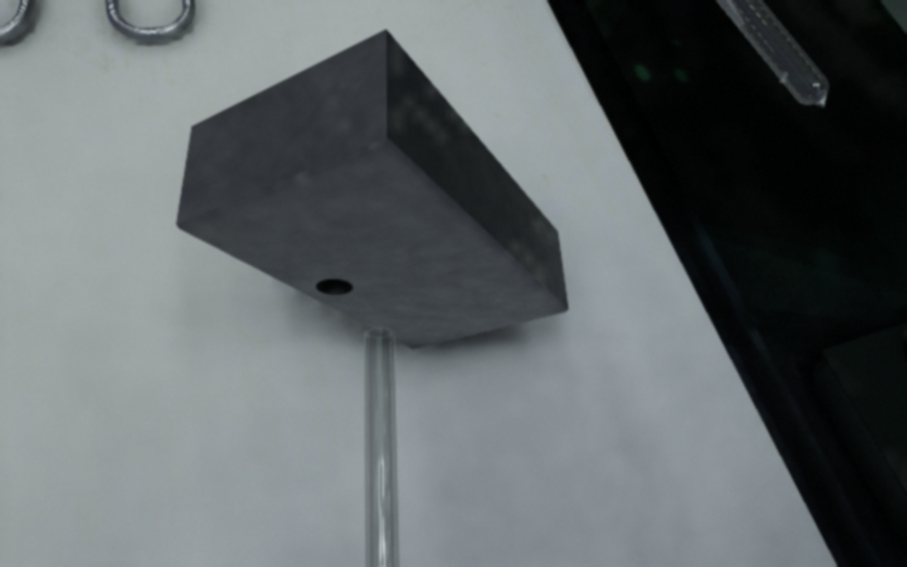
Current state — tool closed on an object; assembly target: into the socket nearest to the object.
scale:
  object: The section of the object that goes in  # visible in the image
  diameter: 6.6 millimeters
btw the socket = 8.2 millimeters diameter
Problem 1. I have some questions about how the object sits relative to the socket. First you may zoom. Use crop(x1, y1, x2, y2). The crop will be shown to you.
crop(280, 220, 530, 470)
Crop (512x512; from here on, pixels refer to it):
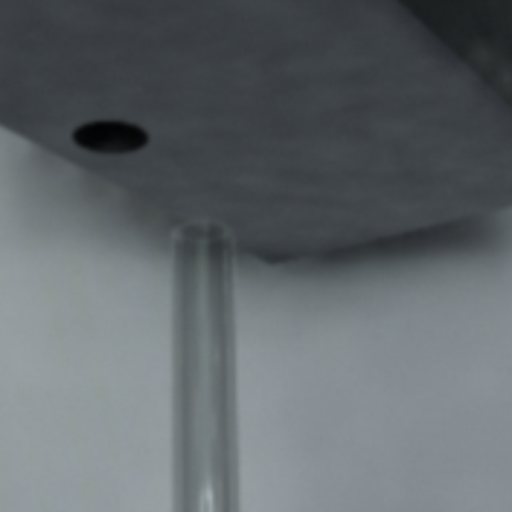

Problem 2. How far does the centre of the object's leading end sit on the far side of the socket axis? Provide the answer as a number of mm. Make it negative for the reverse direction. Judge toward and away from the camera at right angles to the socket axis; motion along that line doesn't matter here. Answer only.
0.8

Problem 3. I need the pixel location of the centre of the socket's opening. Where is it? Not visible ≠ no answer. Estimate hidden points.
[110, 137]

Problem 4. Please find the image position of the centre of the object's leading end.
[202, 231]

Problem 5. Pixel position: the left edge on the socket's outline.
[72, 137]

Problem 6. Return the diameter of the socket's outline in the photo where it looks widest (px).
76 px

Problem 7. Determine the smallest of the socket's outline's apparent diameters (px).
32 px

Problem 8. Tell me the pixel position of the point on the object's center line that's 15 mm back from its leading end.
[204, 367]

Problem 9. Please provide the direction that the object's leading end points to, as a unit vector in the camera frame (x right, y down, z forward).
[-0.06, -0.90, 0.43]

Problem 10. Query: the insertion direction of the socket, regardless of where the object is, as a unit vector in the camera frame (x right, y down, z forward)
[-0.05, -0.90, 0.43]

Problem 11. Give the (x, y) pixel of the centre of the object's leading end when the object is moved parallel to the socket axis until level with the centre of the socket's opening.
[202, 142]

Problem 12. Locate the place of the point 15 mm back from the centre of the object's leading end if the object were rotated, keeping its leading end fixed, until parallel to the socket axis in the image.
[202, 366]
